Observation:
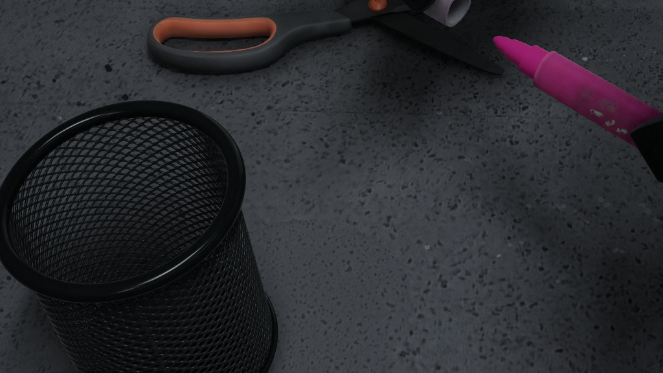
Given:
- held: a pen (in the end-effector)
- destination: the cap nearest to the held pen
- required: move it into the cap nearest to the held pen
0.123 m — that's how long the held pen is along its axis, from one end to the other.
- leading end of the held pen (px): (493, 38)
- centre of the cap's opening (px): (458, 8)
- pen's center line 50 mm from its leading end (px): (600, 100)
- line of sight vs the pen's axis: 63 degrees
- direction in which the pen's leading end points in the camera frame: [-0.70, -0.52, 0.50]
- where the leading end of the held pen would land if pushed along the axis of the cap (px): (458, 18)
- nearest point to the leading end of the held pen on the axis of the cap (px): (493, 28)
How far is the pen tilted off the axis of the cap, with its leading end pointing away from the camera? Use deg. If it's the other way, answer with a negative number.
-1
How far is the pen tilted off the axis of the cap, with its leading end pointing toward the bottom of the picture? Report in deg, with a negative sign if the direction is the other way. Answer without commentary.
-1
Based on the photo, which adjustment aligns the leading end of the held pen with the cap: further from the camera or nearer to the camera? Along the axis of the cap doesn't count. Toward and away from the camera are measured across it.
nearer
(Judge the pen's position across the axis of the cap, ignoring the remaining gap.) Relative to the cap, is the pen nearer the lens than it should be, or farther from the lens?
Farther
